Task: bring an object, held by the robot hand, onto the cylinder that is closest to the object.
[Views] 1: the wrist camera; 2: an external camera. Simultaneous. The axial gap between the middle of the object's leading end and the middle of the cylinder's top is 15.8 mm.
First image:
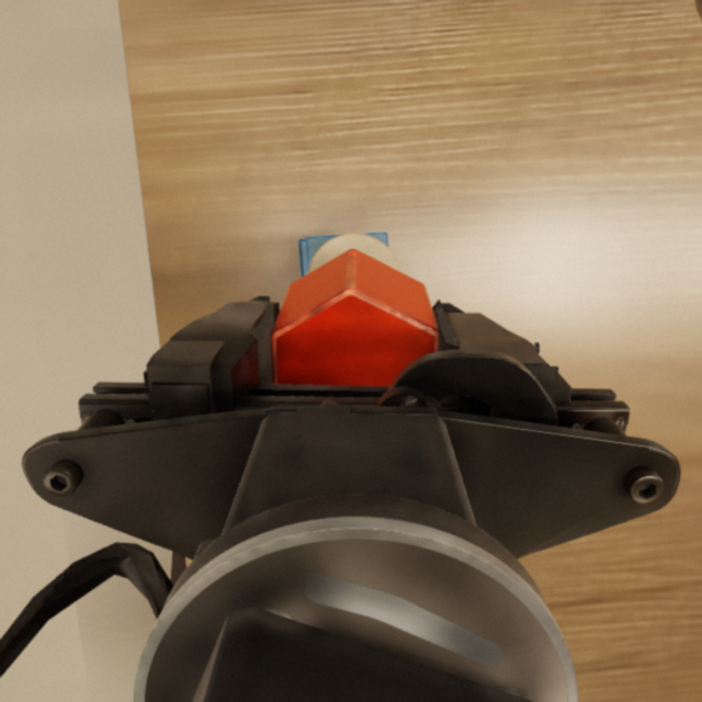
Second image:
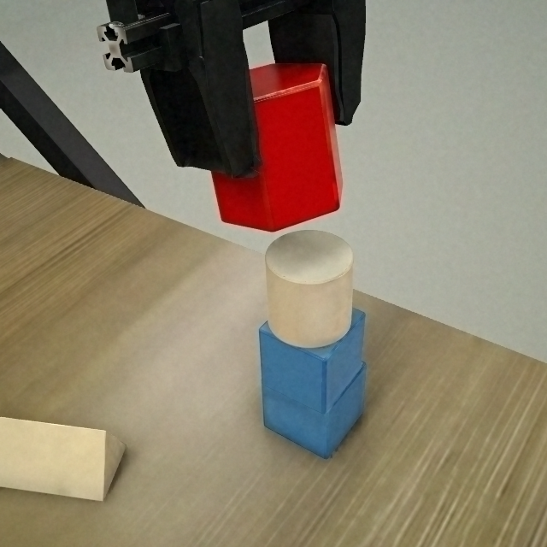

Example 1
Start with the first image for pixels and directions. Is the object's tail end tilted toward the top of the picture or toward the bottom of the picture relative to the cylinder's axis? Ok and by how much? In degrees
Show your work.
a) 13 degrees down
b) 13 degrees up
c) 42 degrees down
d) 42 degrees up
Leading end at [356, 321]
30 mm back along its center line: [353, 361]
If it were straight, that would be at [362, 335]
The difference has a component of 27.4 px toward the bottom of the picture
At about 4.13 px/mm, that's 27.4 / 4.13 = 6.6 mm
Its tail end leans asin(6.6 / 30) = 13° that way, so its leading end points toward the top of the picture
Final answer: a

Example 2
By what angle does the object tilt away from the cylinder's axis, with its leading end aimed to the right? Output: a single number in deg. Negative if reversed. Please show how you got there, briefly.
Leading end at [356, 321]
30 mm back along its center line: [353, 361]
If it were straight, that would be at [362, 335]
The difference has a component of 8.0 px to the left
At about 4.17 px/mm, that's 8.0 / 4.17 = 1.9 mm
Its tail end leans asin(1.9 / 30) = 4° that way, so its leading end points to the right
Final answer: 4

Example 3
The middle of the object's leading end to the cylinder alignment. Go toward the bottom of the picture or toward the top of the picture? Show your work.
Leading end at [356, 321], cylinder at [354, 281]
Gap along the axis ≈ 15.8 mm
Pushed straight on, it lands at [353, 315]
Its miss has a component of 33.9 px toward the bottom of the picture
Scale that way ≈ 3.25 px/mm
Offset = 33.9 / 3.25 = 10.4 mm
Final answer: Up
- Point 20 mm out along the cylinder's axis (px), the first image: [357, 285]
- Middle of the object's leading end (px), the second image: [283, 203]
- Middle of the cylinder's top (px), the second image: [309, 254]
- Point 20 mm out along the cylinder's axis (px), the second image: [309, 203]
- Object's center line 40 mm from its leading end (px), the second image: [262, 79]
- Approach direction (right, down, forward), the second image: [0.03, 0.78, 0.63]
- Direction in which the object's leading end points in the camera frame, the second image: [0.16, 0.87, 0.46]
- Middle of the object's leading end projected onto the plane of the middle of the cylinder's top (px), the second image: [284, 243]

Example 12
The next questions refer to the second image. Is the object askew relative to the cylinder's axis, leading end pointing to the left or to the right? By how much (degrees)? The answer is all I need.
Right, 8 degrees

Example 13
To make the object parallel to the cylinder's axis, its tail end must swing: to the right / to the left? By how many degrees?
Right, 8 degrees
